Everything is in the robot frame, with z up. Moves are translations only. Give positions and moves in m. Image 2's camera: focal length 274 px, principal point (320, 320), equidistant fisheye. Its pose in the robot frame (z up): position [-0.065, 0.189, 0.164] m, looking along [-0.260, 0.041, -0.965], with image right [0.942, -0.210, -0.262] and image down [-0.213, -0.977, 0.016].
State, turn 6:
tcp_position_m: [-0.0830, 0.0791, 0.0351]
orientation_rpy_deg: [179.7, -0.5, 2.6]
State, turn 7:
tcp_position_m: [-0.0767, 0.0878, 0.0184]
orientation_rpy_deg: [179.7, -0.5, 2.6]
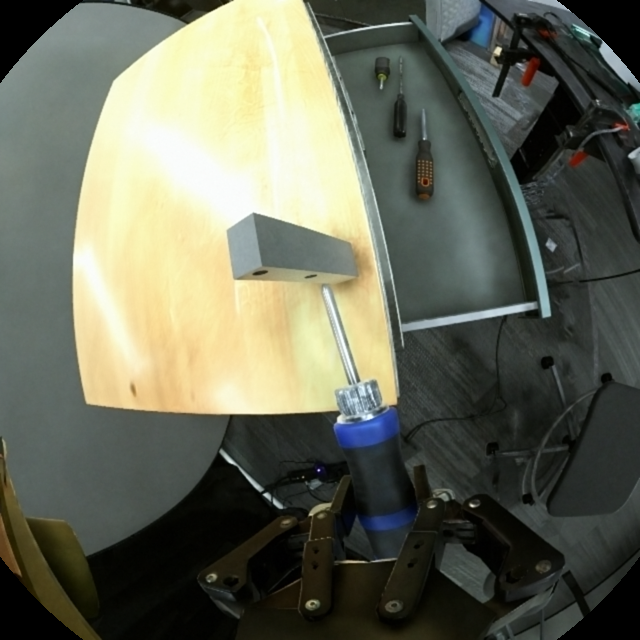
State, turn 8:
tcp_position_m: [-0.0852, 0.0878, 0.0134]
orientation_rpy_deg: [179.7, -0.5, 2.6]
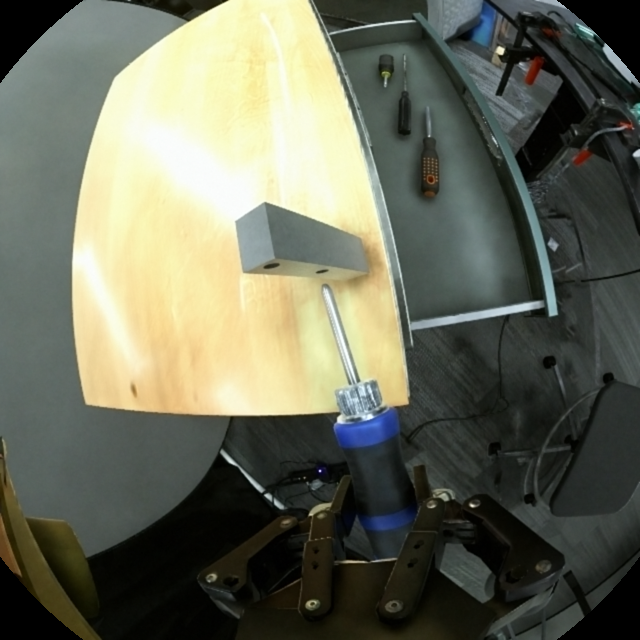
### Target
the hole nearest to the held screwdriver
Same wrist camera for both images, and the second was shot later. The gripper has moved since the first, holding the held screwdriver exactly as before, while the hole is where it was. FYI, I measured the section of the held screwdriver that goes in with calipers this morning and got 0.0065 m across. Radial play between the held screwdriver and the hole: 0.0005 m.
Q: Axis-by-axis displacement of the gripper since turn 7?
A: [-0.0085, 0.0000, -0.0050]

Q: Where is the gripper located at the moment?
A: [-0.0852, 0.0878, 0.0134]

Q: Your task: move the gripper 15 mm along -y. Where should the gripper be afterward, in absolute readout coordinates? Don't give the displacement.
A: [-0.0852, 0.0728, 0.0134]
